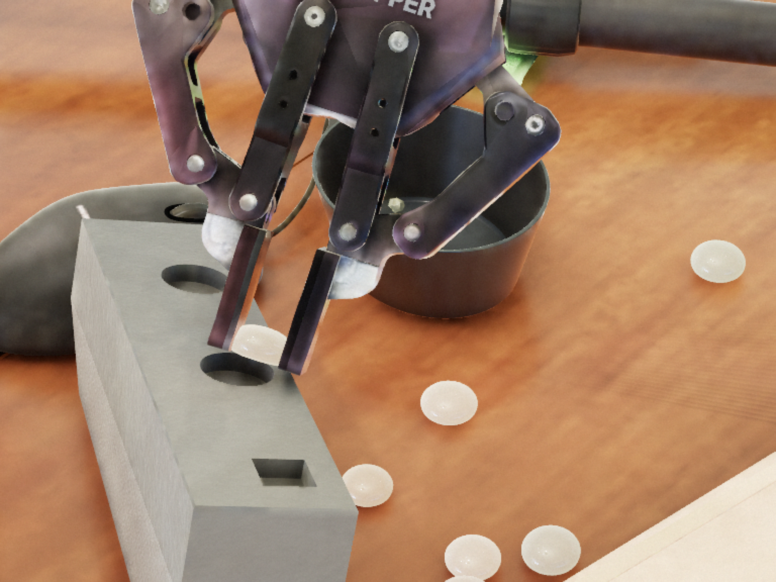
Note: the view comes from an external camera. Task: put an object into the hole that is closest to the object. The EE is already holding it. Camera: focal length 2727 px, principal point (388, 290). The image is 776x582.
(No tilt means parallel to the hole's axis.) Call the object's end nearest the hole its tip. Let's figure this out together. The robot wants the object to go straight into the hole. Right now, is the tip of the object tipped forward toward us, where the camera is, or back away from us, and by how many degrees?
Forward toward us, 22 degrees.

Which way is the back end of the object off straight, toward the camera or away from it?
Away from the camera, by 22°.

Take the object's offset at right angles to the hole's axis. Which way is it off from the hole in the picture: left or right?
Right

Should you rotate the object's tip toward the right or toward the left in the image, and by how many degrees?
Toward the right, 8°

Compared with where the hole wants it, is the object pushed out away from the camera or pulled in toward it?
Pulled in

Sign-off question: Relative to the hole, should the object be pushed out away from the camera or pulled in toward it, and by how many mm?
Out away from the camera, 2.6 mm
